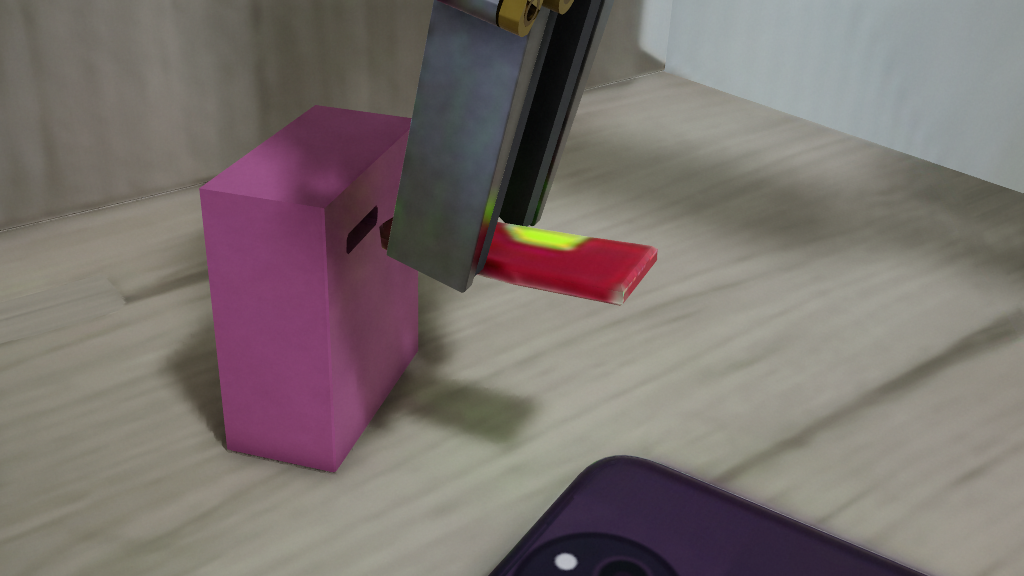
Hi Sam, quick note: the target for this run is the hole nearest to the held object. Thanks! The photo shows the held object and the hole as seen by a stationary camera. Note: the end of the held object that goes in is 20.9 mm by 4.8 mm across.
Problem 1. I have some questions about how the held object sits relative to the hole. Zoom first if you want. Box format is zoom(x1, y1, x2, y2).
zoom(200, 10, 660, 470)
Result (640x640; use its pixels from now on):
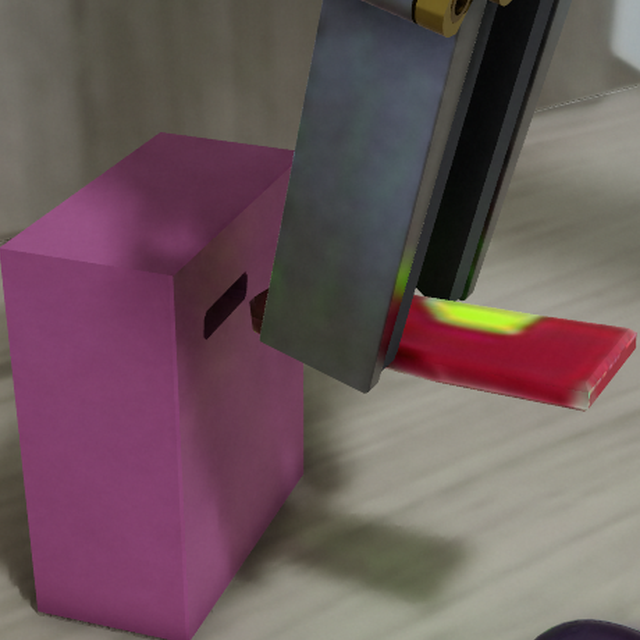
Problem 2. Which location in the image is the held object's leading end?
[257, 302]
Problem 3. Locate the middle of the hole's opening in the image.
[226, 305]
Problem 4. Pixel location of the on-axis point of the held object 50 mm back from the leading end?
[500, 346]
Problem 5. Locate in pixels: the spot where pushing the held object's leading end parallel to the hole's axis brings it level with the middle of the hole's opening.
[225, 297]
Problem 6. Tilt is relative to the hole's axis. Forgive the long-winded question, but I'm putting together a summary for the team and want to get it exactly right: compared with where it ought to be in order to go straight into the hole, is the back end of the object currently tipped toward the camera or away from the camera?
Toward
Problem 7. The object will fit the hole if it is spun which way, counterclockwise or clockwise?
clockwise
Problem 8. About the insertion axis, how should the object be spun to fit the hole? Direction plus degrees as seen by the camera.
CW 2°
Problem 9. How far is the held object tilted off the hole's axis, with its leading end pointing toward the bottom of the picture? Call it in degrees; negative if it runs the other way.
-1
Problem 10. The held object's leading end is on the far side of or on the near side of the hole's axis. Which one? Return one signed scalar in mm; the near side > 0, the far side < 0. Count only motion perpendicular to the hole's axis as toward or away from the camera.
0.8
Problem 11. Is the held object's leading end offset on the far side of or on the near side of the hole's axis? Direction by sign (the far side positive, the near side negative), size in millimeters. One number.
-0.8
